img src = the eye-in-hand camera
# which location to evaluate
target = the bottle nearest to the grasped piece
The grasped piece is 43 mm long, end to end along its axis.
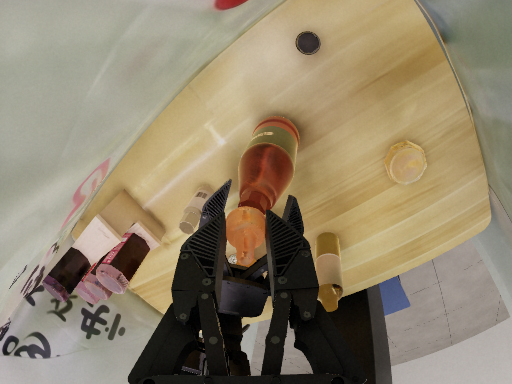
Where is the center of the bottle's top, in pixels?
(250, 211)
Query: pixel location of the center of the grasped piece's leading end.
(246, 222)
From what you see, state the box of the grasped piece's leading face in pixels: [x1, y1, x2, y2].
[225, 206, 266, 238]
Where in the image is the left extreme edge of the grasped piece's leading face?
(225, 218)
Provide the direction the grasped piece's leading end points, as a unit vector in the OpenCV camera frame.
[-0.02, -0.51, 0.86]
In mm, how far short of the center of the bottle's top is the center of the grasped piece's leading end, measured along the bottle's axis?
18.3 mm
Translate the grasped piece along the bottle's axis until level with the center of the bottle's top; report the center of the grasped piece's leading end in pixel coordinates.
(250, 209)
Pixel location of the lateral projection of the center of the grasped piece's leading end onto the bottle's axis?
(246, 225)
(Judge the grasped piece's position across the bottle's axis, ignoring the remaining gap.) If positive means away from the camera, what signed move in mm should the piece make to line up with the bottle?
+2.3 mm
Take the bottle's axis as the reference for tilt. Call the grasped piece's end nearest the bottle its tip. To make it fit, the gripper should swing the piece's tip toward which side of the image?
Right
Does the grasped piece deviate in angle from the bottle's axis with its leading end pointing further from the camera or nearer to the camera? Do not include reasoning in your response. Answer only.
further
